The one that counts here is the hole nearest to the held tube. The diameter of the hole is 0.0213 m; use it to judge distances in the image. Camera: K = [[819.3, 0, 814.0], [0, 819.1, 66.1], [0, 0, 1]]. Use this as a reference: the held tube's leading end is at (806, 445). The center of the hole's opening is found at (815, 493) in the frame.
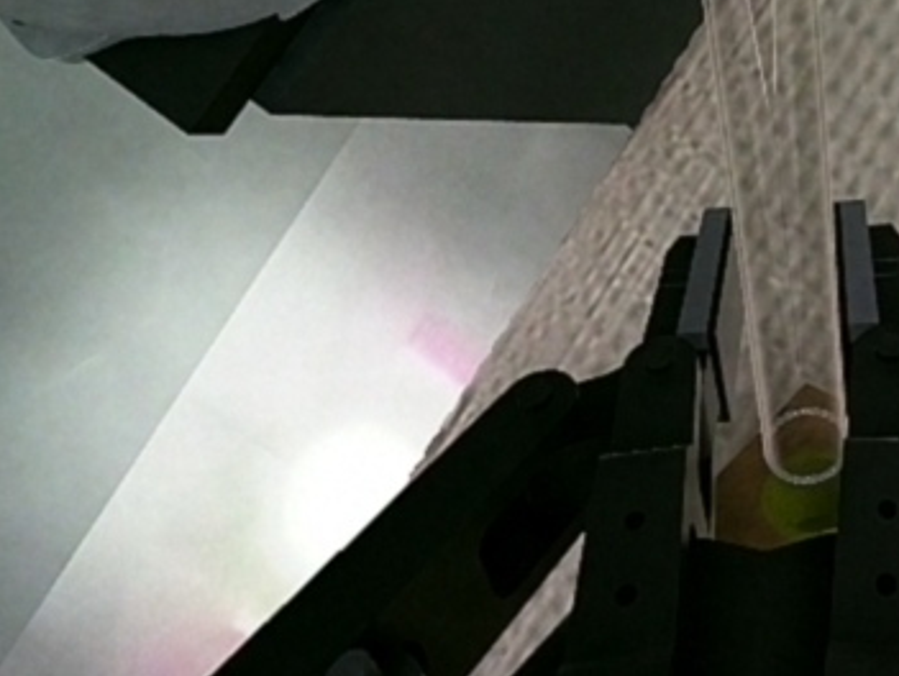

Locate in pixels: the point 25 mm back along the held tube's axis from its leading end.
(799, 368)
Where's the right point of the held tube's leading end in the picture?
(849, 440)
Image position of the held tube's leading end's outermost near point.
(810, 484)
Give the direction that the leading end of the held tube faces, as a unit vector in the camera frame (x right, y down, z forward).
[0.07, 0.89, 0.45]
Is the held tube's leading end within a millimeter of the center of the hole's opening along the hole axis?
no
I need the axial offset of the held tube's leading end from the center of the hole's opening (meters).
0.0179
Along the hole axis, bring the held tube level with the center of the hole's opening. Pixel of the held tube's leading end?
(812, 500)
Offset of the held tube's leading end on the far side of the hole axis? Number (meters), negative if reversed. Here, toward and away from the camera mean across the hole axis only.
-0.0019
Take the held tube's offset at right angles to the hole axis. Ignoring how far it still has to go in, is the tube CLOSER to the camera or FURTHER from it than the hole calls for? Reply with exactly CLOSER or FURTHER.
CLOSER
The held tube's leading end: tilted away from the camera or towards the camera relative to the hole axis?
away
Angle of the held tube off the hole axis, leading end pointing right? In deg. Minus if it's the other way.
-0.2
